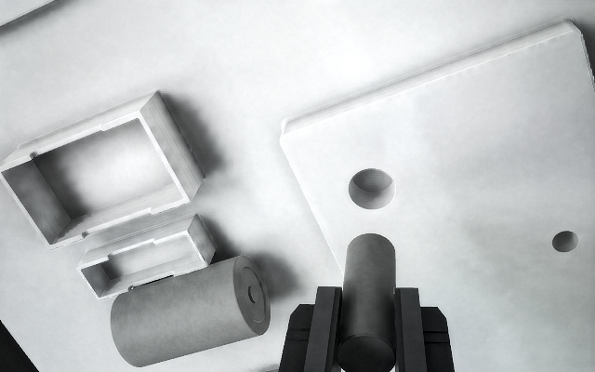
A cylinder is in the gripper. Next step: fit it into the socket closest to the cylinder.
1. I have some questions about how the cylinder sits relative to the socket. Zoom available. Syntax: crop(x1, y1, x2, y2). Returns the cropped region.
crop(240, 100, 500, 360)
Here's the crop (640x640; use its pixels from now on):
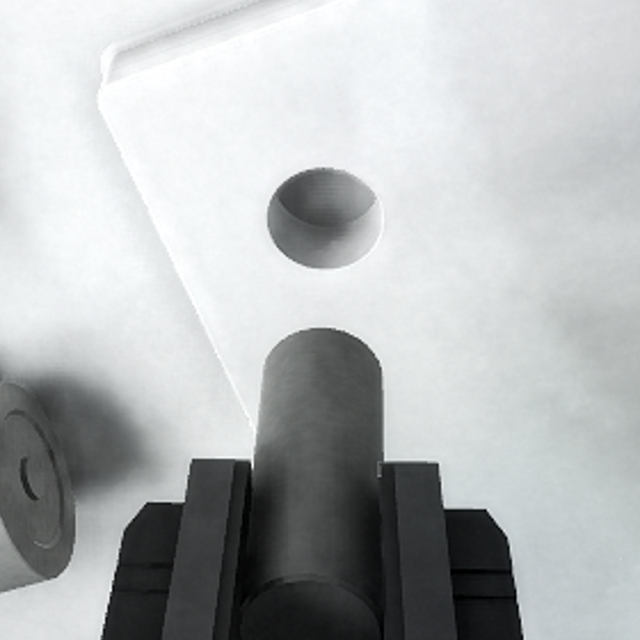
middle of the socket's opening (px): [324, 219]
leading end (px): [322, 376]
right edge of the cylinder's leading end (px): [382, 380]
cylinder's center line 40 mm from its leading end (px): [312, 577]
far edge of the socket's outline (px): [322, 269]
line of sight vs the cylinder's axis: 34°
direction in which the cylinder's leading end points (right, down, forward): [0.12, -0.47, 0.87]
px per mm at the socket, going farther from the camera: 6.0
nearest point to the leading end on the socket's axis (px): [318, 328]
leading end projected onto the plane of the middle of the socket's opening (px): [328, 263]
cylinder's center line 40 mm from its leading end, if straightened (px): [312, 574]

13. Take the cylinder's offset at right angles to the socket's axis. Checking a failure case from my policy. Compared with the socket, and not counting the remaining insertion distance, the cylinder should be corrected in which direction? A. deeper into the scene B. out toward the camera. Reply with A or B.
B

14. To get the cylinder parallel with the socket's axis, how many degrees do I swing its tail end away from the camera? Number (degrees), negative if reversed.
-1

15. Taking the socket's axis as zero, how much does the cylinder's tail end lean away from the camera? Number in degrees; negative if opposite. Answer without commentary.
1

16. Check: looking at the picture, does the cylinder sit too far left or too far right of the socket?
Too far right

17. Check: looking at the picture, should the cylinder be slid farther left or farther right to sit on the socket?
Farther left
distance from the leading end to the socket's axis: 7 mm
